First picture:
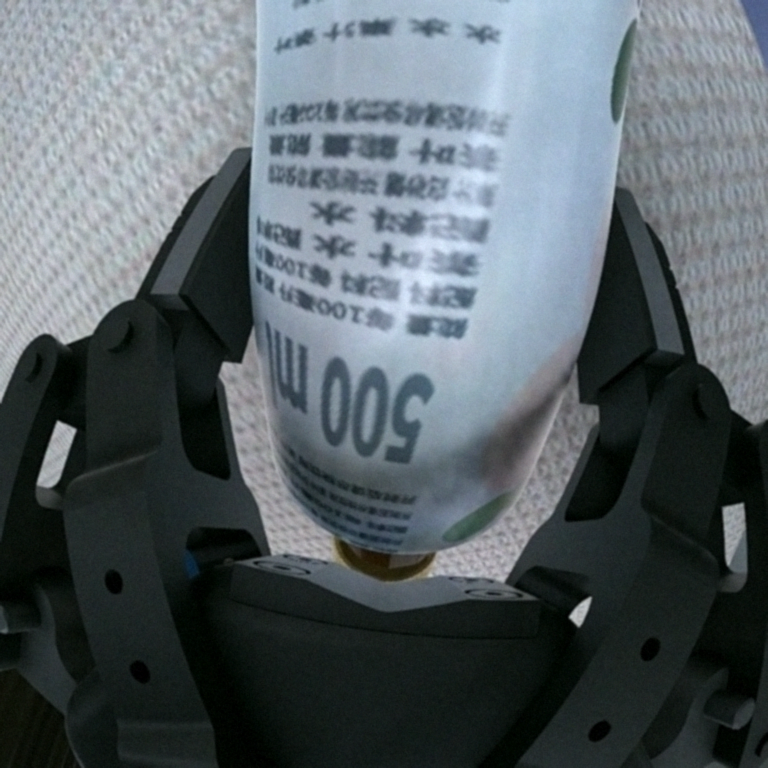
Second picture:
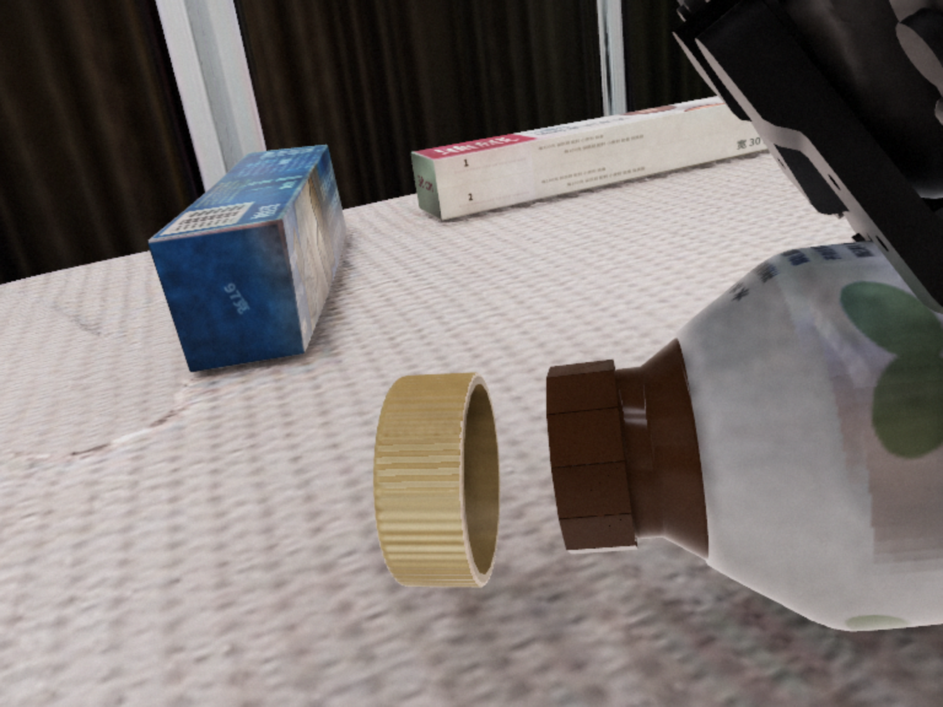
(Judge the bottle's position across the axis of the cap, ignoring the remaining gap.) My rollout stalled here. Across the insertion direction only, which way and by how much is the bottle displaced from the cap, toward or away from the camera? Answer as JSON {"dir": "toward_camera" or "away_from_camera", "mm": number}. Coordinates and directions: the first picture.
{"dir": "toward_camera", "mm": 3.8}

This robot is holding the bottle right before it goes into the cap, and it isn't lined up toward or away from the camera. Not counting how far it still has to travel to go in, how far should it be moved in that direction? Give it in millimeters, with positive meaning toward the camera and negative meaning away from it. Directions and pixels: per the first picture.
-3.8 mm

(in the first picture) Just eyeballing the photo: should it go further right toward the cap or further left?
It should go further left.

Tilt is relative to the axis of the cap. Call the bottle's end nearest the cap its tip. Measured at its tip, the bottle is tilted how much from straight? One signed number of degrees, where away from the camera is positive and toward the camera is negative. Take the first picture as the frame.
+4°

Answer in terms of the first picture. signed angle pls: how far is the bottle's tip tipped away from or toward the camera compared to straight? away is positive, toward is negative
+4°
